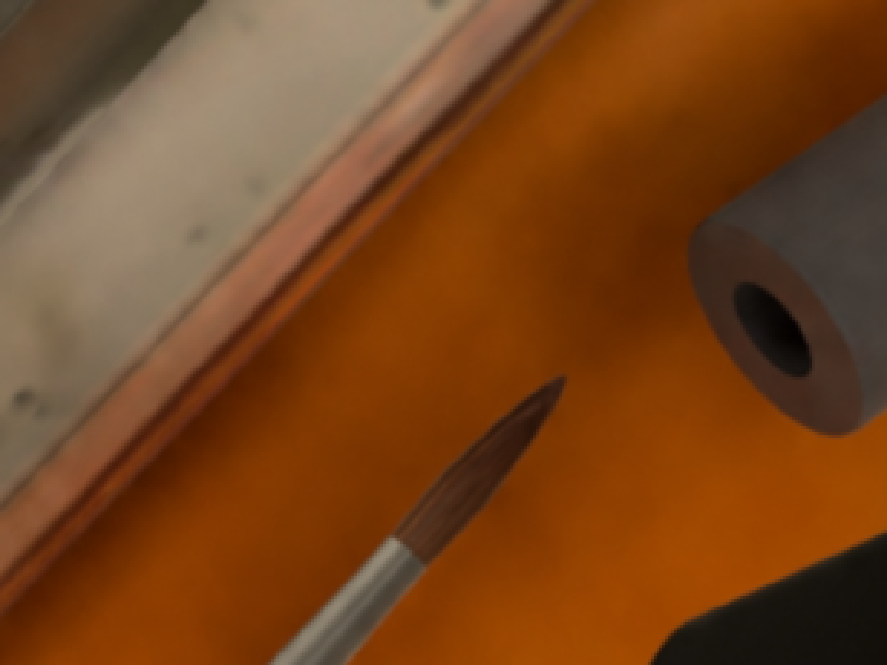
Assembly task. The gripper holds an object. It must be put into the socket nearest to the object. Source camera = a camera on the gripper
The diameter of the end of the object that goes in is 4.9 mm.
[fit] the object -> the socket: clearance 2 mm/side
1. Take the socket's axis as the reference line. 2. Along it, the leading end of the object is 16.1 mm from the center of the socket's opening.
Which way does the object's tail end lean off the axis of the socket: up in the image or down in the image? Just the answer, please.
down

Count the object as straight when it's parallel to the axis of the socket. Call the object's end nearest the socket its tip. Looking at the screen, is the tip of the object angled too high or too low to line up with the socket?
Too high

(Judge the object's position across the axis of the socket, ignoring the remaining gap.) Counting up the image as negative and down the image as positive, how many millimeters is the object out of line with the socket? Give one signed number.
-6 mm

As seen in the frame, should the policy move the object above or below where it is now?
Below

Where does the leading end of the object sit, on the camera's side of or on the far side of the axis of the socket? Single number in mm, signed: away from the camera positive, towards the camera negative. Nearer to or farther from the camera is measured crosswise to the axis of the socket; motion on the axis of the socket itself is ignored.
0
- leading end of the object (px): [564, 376]
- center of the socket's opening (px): [772, 330]
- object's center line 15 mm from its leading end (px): [437, 519]
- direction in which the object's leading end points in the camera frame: [0.67, -0.72, 0.18]
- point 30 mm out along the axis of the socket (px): [470, 544]
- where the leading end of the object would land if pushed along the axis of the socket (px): [723, 266]
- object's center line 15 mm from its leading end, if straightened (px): [410, 484]
